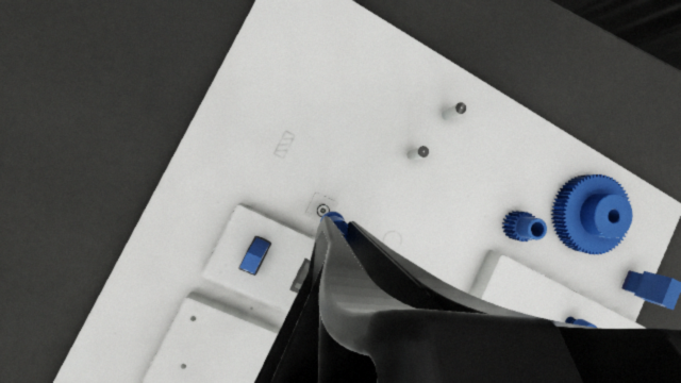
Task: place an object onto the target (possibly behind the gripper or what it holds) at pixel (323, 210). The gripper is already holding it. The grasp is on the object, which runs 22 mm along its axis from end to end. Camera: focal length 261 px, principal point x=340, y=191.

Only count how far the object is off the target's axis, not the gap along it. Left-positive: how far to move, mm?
3.7 mm
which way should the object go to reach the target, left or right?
left
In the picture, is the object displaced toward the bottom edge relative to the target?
Yes
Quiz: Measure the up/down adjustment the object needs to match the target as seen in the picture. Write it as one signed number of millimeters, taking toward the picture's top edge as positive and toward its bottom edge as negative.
+5.4 mm
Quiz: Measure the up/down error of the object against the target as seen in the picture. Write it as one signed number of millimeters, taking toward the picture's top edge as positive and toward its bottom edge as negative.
-5.4 mm
